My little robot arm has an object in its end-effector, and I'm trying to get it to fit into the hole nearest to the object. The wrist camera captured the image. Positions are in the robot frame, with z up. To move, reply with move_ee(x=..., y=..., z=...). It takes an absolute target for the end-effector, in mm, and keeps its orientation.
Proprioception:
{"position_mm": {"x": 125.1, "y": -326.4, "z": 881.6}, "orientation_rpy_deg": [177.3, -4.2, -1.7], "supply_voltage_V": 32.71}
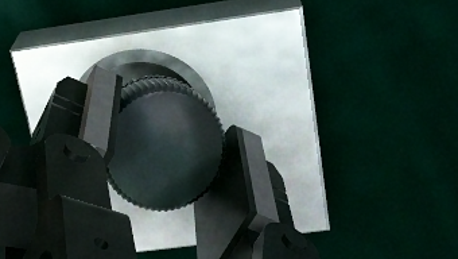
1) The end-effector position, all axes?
{"x": 125.1, "y": -326.4, "z": 881.6}
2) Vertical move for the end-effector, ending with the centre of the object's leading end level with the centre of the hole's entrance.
move_ee(x=125.1, y=-326.4, z=871.9)
